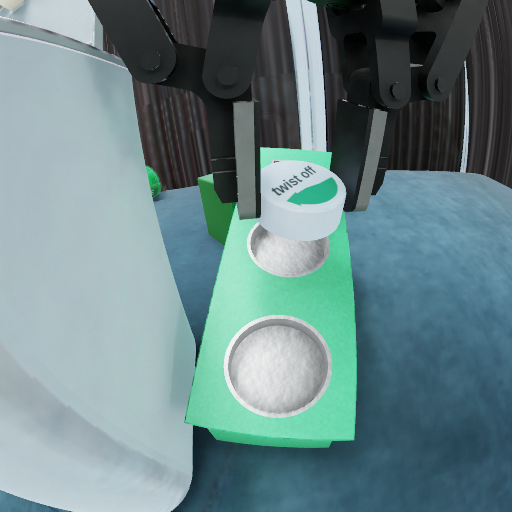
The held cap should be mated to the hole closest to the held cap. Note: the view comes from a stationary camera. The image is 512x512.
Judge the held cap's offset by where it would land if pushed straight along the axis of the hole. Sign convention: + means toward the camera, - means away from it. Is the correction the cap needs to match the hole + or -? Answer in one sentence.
The correction is -.

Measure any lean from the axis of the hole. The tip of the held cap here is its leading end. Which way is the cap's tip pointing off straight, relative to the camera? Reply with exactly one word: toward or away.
toward

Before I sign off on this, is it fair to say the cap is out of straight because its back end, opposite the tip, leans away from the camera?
Yes

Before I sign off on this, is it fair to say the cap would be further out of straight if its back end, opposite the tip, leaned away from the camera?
Yes

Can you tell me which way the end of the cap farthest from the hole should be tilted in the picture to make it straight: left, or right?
Left

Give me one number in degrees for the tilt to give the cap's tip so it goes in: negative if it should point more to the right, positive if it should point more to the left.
-3°

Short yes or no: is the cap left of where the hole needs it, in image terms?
No
